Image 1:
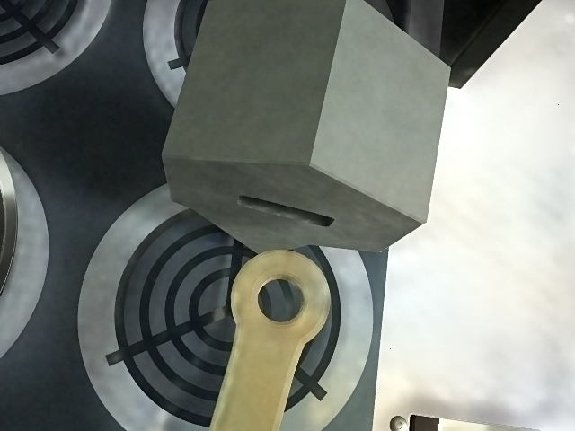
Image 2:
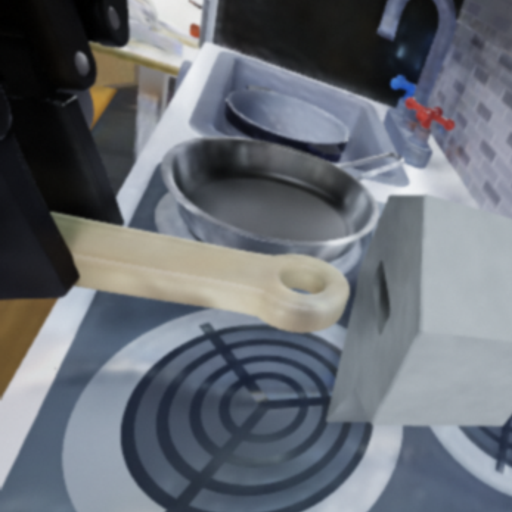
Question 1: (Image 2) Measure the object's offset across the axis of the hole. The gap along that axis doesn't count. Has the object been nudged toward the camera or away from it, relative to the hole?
Toward it

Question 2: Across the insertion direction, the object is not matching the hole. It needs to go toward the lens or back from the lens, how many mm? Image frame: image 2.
Back from the lens, 4.1 mm.

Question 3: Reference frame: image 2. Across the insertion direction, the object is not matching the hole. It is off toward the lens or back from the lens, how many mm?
Toward the lens, 4.1 mm.

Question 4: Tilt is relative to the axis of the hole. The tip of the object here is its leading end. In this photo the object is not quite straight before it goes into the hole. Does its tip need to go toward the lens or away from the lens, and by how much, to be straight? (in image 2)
Away from the lens, 3.7°

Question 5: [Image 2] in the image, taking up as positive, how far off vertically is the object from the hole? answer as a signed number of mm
-3.1 mm

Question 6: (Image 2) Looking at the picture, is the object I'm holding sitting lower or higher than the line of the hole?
lower
